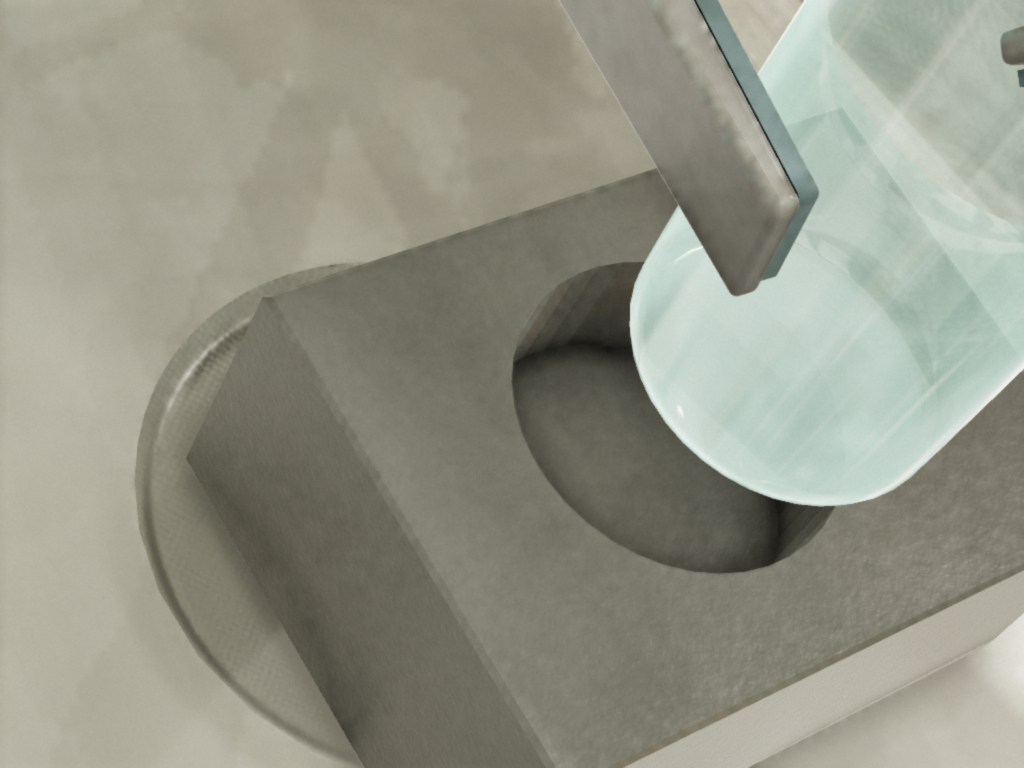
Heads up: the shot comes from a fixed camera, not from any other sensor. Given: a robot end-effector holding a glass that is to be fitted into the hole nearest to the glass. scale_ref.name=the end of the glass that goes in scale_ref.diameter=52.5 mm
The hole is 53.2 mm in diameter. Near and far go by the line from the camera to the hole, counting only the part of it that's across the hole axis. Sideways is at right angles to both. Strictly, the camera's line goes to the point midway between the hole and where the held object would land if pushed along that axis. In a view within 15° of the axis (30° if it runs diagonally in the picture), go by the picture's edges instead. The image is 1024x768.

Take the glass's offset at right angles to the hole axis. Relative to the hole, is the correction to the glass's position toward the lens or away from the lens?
Toward the lens

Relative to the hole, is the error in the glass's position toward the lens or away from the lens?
Away from the lens

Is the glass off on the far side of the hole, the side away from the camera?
Yes

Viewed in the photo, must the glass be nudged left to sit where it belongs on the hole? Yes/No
Yes
